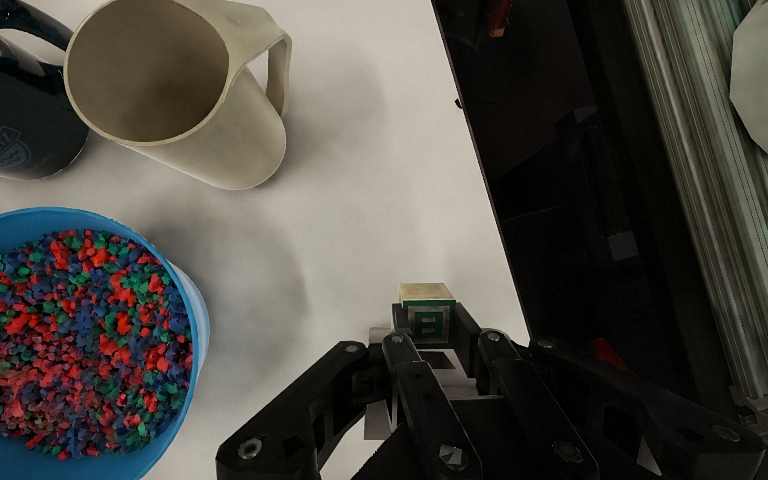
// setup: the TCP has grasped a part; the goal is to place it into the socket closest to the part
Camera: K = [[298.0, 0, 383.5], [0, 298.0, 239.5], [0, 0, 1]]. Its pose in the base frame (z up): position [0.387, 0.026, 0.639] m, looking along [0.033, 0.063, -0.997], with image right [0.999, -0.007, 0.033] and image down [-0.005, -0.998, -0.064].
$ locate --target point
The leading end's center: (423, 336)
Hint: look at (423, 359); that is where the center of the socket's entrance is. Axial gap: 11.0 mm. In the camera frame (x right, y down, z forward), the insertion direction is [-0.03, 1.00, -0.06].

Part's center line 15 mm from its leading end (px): (424, 312)
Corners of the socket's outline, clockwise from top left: (395, 350), (443, 351), (456, 369), (399, 368)
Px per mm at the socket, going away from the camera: 0.6
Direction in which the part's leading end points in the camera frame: [0.00, 0.98, 0.20]
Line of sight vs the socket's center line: 72°
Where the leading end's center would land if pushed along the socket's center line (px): (423, 355)
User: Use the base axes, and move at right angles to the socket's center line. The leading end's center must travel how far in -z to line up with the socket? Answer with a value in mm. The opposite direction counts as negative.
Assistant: -6.8
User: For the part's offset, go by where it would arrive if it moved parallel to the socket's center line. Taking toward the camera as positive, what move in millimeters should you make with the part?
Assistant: 6.9 mm
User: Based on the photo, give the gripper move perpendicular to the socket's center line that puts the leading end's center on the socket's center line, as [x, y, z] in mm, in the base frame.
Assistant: [-1.1, 0.0, 6.8]
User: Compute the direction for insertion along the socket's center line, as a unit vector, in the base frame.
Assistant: [-0.04, -1.00, 0.00]
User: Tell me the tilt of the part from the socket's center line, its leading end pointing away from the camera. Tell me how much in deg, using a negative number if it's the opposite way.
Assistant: 15
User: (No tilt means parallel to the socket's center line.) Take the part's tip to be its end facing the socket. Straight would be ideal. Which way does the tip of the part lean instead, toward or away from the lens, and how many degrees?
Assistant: Away from the lens, 15°
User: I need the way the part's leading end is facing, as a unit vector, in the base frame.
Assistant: [0.00, -0.97, -0.26]
